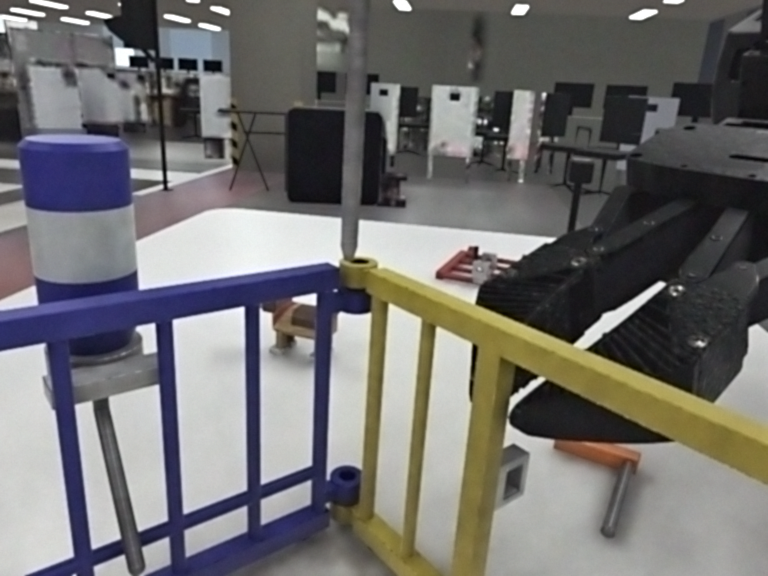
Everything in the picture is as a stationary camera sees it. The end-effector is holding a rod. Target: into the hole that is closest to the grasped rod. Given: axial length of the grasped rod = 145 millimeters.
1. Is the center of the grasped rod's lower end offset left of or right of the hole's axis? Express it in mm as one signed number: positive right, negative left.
-3.6
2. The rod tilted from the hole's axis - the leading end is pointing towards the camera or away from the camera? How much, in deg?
away, 6°
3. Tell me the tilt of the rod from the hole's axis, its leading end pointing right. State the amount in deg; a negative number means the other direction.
0
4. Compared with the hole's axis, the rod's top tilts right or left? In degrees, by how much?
0°
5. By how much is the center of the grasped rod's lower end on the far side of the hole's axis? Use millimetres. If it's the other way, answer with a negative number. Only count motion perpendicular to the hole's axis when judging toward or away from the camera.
-5.5
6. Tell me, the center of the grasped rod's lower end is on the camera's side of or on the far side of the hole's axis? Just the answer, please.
camera's side
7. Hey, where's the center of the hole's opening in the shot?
[358, 261]
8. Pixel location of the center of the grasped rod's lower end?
[348, 259]
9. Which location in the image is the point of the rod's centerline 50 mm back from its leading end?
[355, 110]
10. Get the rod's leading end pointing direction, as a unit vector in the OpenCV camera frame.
[-0.07, 0.90, 0.42]
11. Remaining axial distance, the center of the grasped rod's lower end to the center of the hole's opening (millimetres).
1.9 mm
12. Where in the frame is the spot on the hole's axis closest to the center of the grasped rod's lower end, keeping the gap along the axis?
[359, 256]
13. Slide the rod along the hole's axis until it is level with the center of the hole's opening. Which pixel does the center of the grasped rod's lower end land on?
[348, 265]
